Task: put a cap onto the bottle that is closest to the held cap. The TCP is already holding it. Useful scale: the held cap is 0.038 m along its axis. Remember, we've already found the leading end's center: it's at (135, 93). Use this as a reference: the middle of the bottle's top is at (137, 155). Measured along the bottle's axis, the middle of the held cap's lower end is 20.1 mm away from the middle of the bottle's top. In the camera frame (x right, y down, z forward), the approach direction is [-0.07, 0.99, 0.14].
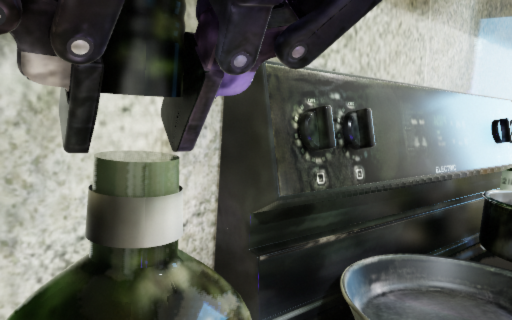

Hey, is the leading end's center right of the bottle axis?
no
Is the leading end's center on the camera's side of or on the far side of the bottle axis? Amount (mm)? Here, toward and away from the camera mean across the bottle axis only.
Can't tell exactly from this view: somewhere between 1.0 mm to the camera's side and 10.0 mm to the far side. A closer look or another angle would help.
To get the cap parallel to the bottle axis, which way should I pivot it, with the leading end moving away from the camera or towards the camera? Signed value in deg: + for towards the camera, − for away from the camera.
1.4
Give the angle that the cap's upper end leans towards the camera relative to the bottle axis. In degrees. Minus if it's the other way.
1.4
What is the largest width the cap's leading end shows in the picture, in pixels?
98 px
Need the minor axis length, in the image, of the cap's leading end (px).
3 px
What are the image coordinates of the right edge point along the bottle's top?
(179, 157)
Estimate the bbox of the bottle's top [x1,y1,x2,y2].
[94, 150, 179, 162]
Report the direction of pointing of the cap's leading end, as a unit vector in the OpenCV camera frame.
[-0.07, 0.98, 0.16]
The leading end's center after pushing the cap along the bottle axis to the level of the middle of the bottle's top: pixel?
(133, 155)
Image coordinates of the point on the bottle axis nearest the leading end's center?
(139, 94)
